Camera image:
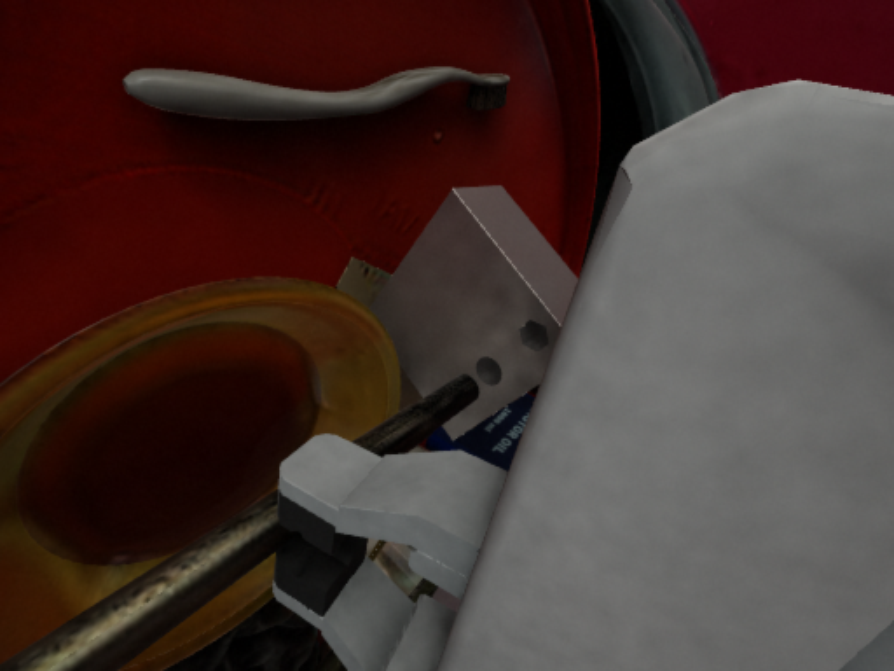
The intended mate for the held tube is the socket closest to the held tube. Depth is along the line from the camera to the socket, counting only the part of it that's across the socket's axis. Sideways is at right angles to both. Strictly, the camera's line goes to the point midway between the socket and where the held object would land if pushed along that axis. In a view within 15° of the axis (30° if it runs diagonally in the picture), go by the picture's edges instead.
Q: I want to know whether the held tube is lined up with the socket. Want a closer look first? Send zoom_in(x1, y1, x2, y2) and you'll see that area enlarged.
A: zoom_in(350, 330, 530, 510)
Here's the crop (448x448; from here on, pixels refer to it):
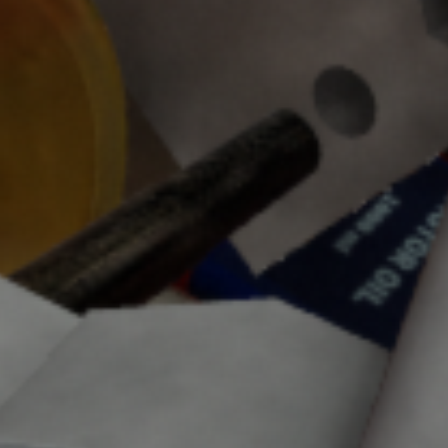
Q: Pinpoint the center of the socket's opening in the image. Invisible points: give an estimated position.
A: [344, 102]
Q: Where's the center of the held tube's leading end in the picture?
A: [293, 141]
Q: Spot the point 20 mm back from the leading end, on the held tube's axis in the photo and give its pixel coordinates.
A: [211, 199]
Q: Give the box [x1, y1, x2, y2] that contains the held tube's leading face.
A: [264, 107, 323, 175]
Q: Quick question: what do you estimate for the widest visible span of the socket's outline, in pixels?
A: 77
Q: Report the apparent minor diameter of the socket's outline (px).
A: 57
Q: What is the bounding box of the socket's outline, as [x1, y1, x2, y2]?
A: [313, 66, 376, 137]
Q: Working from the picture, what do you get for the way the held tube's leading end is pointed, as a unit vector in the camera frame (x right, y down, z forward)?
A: [0.63, -0.32, 0.71]
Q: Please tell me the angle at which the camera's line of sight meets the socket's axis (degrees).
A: 41.0
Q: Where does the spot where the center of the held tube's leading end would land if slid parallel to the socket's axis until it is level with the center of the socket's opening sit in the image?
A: [360, 96]
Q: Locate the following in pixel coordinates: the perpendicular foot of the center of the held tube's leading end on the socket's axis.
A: [276, 147]
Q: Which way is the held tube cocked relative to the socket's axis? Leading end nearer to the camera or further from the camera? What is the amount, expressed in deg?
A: 1.4° nearer
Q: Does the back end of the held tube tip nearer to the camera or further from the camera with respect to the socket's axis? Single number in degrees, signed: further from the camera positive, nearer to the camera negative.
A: 1.4
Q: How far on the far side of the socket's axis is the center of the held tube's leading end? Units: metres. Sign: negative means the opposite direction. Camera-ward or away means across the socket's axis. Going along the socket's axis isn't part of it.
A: -0.0039
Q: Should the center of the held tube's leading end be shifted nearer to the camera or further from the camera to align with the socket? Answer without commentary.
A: Further
